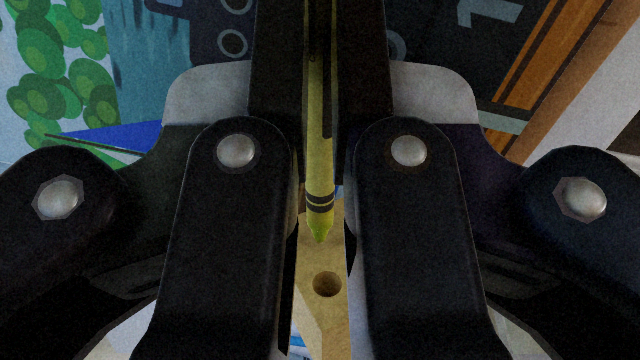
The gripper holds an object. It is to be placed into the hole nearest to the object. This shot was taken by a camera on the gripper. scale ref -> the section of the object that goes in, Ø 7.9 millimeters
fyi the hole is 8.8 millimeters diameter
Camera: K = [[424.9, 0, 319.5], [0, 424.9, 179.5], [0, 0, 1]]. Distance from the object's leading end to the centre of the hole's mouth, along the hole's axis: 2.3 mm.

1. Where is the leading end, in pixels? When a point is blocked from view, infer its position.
[319, 240]
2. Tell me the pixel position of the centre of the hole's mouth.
[327, 283]
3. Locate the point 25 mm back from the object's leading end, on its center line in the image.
[320, 183]
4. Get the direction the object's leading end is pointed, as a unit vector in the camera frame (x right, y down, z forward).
[0.00, 0.71, 0.70]
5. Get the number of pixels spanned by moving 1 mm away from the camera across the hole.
3.0
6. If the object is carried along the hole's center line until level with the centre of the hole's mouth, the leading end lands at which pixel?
[319, 244]
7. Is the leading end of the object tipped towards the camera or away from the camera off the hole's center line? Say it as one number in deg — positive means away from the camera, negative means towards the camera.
1
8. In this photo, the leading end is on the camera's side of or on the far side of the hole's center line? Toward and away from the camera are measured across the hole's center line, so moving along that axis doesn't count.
Far side
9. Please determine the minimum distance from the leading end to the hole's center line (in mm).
14.3
